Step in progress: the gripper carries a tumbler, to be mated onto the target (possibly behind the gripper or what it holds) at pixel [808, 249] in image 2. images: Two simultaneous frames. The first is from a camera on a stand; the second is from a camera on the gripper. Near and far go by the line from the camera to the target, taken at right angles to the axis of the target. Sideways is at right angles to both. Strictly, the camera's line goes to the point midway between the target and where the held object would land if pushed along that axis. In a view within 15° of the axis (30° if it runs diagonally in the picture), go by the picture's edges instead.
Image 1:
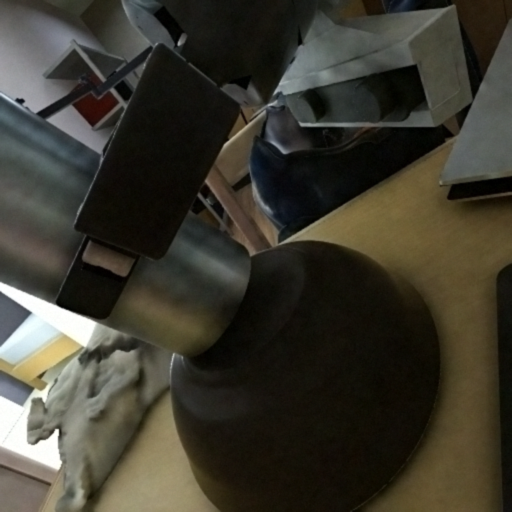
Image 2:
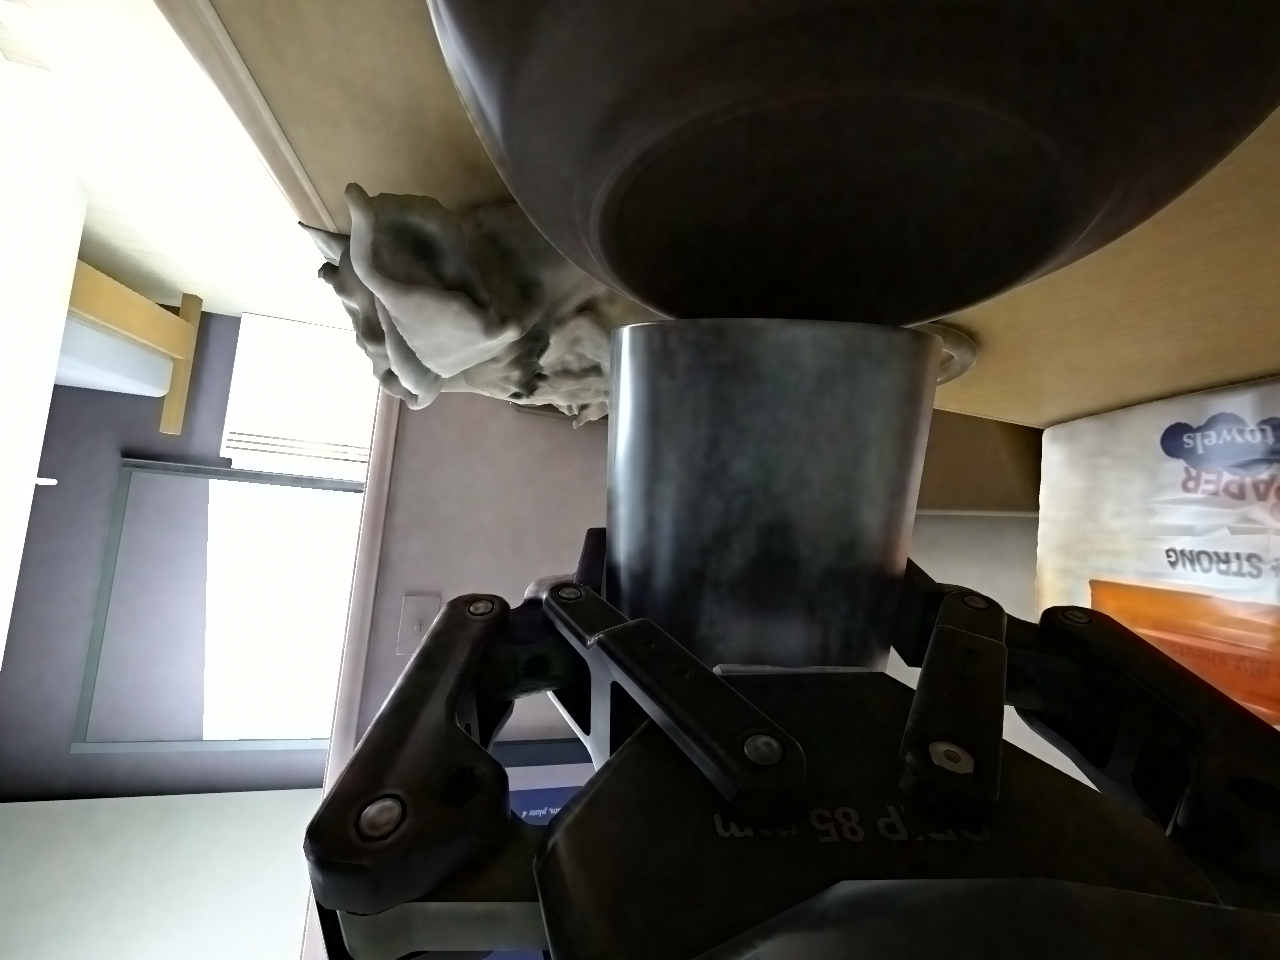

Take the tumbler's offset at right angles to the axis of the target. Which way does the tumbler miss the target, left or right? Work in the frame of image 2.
left
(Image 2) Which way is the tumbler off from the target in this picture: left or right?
left
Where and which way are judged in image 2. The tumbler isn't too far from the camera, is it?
Yes, it is.
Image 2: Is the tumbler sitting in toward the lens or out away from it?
out
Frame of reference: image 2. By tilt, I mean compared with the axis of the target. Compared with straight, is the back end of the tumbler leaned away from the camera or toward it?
Away from the camera
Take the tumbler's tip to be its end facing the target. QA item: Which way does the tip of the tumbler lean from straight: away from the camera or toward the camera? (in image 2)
The tip leans 15.4° toward the camera.
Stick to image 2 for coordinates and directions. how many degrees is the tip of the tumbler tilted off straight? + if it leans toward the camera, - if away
+15.4°
